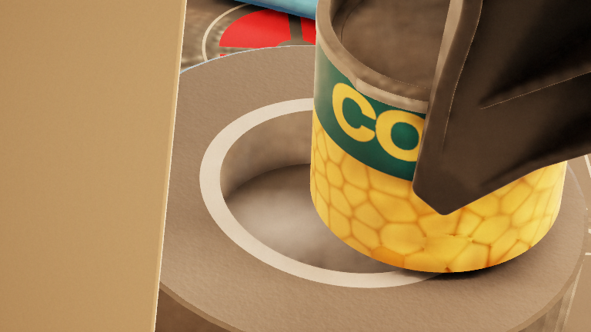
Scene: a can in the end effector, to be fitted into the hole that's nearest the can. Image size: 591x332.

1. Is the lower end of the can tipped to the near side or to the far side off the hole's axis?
far side
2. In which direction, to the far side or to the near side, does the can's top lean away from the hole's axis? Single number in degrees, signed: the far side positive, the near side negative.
-3
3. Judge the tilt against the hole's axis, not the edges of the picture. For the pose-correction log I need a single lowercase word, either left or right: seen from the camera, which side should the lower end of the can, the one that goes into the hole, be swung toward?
left
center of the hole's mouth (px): x=346, y=187
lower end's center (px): x=435, y=186
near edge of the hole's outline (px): x=328, y=270
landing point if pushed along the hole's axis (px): x=432, y=199
